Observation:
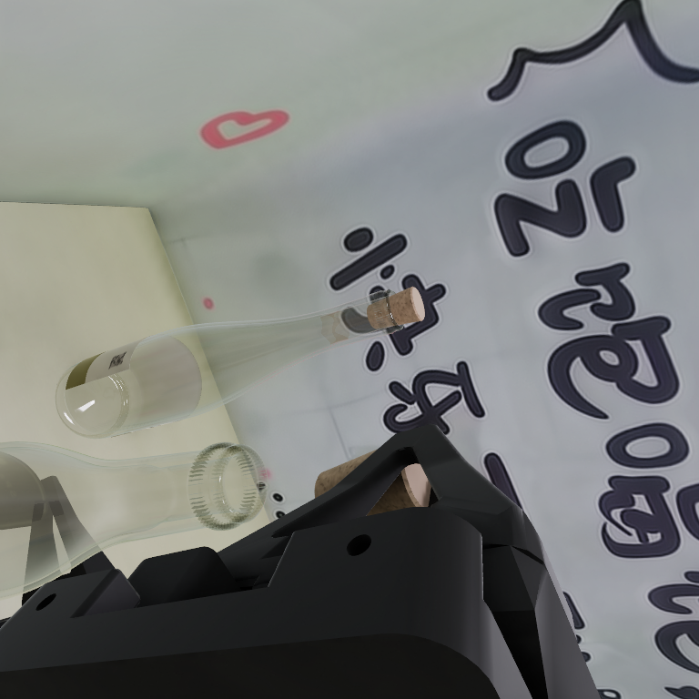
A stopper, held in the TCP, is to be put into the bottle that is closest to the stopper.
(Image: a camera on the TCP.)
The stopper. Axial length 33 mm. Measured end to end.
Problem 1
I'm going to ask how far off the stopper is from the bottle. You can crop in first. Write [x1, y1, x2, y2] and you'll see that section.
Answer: [150, 360, 450, 660]
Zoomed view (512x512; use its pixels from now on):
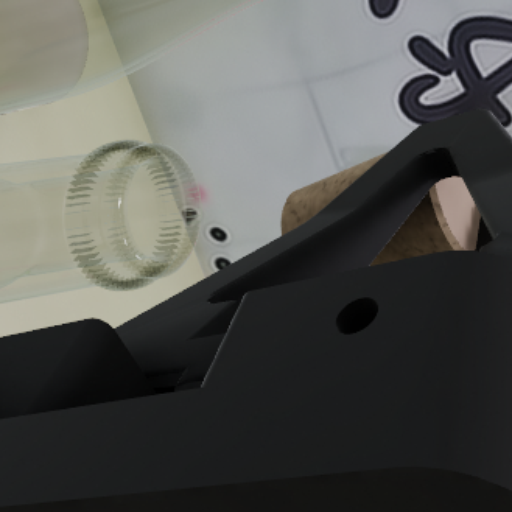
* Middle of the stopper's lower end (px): (303, 234)
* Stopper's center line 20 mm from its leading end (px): (393, 210)
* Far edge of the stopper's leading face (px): (324, 230)
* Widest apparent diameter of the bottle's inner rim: 106 px
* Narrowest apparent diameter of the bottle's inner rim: 68 px
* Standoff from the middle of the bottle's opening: 33.9 mm
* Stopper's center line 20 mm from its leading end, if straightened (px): (396, 223)

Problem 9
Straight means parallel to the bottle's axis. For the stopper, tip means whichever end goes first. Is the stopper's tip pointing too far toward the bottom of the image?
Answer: Yes

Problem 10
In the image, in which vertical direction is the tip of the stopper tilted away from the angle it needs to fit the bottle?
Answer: Down

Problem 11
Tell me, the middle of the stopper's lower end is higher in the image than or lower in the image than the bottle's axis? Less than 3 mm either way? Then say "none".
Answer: Lower
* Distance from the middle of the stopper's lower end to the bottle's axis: 8.9 mm
